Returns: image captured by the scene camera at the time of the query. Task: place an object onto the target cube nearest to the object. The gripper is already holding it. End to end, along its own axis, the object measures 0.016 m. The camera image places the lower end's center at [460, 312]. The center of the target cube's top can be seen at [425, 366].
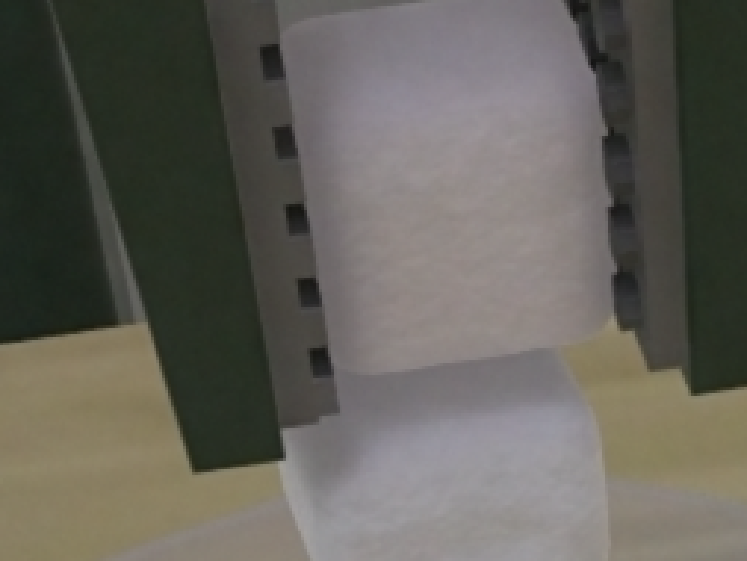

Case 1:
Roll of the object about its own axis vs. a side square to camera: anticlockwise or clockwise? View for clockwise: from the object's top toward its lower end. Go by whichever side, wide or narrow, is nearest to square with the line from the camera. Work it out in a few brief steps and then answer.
Across its lower end, its midline runs from [317, 335] to [601, 290]
Square to the camera, that would run from [316, 327] to [603, 298]
So it's rolled about 6° anticlockwise
Answer: Anticlockwise

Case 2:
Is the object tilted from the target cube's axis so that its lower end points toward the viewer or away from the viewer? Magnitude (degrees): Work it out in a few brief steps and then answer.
If it were straight, the object would be seen about 56° from end-on
It's seen about 56° from end-on
Its top leans 56 - 56 = 0°
Answer: 0 degrees

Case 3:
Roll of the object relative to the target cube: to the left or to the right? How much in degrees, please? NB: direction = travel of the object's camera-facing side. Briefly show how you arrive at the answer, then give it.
Across its lower end, its midline runs from [317, 335] to [601, 290]
Matched to the target cube, that would run from [319, 342] to [598, 283]
So it's rolled about 5° to the left
Answer: 5 degrees left

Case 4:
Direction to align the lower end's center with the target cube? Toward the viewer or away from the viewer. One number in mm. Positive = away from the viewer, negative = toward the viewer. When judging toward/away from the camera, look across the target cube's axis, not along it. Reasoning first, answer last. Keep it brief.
Lower end at [460, 312], target cube at [425, 366]
Gap along the axis ≈ 2.7 mm
Pushed straight on, it lands at [465, 353]
Its miss has a component of 8.6 px away from the viewer
Scale that way ≈ 10.45 px/mm
Offset = 8.6 / 10.45 = 0.8 mm
Answer: -0.8
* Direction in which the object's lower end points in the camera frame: [0.01, 0.74, 0.67]
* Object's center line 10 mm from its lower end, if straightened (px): [443, 150]
